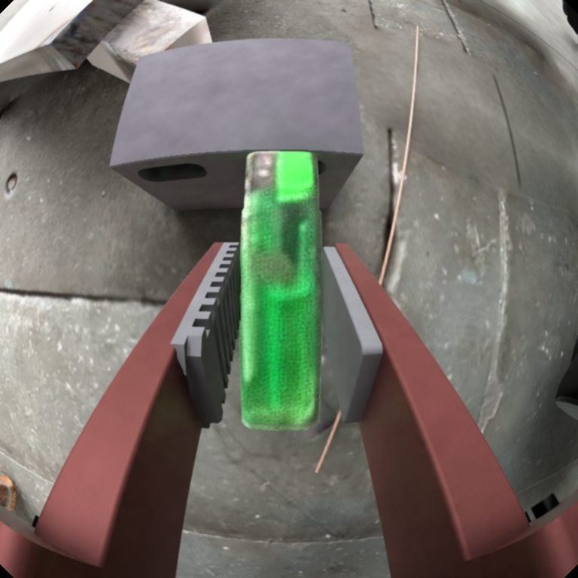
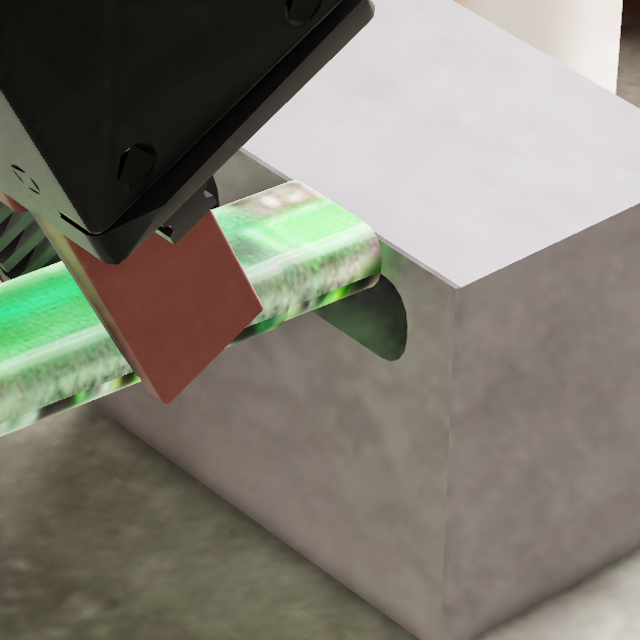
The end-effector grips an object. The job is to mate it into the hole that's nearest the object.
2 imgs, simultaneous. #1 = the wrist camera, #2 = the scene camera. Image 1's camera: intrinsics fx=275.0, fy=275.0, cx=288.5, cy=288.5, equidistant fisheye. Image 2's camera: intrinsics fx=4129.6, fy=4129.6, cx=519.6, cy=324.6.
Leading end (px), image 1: [282, 159]
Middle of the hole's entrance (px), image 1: [288, 167]
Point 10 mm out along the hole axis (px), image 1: [288, 194]
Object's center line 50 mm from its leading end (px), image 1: [280, 324]
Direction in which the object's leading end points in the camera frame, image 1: [0.00, -1.00, 0.04]
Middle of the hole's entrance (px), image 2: [346, 293]
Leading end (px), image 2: [331, 233]
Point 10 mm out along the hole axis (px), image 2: [294, 317]
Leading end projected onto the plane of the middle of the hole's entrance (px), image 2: [338, 230]
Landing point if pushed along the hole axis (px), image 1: [282, 155]
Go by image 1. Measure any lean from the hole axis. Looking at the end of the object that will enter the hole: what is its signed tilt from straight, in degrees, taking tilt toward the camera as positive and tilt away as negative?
-4°
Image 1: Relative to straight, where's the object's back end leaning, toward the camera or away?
It's leaning toward the camera.
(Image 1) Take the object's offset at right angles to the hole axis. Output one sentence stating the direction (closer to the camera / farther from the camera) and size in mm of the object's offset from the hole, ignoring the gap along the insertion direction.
The object is 9.9 mm closer to the camera.
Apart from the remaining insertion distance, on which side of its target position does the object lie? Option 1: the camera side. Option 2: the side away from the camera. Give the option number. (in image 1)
1
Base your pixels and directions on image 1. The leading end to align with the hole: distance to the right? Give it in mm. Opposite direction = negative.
2.0
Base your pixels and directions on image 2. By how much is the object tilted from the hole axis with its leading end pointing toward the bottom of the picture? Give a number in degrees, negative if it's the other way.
3
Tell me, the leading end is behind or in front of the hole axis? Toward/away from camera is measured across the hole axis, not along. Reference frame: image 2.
In front
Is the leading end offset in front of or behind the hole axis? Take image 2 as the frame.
In front
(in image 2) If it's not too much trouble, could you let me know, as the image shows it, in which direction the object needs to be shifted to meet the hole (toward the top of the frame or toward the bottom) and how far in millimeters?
Toward the bottom of the frame, 8.8 mm
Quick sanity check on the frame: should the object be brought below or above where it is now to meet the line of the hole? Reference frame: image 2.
Below
